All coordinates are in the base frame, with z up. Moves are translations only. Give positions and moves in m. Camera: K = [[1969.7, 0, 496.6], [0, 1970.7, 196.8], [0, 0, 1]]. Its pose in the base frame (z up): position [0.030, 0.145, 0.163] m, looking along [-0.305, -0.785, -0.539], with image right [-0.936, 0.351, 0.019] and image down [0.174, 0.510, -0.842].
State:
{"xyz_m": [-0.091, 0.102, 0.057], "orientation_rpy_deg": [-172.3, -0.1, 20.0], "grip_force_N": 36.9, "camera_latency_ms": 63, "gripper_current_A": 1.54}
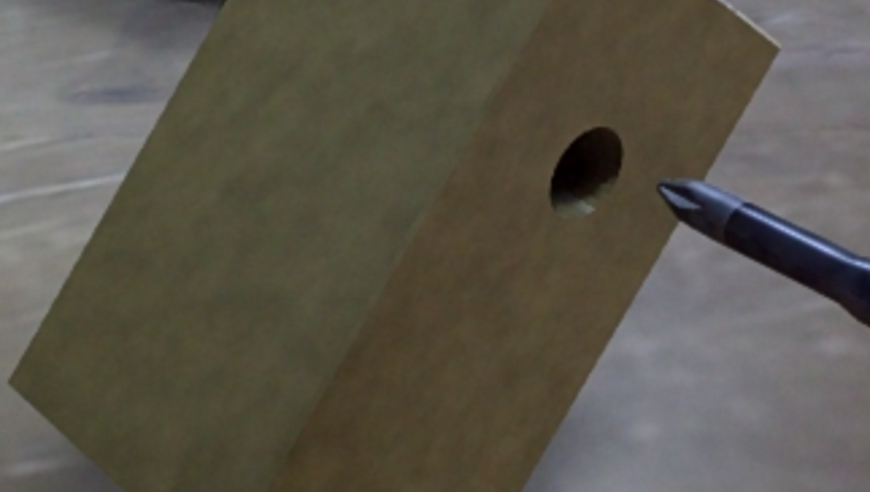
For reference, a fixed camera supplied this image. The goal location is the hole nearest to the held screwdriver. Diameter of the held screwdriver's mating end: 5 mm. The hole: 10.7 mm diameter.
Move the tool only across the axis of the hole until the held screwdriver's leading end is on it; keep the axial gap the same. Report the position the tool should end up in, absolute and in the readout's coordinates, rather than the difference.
[-0.089, 0.103, 0.055]
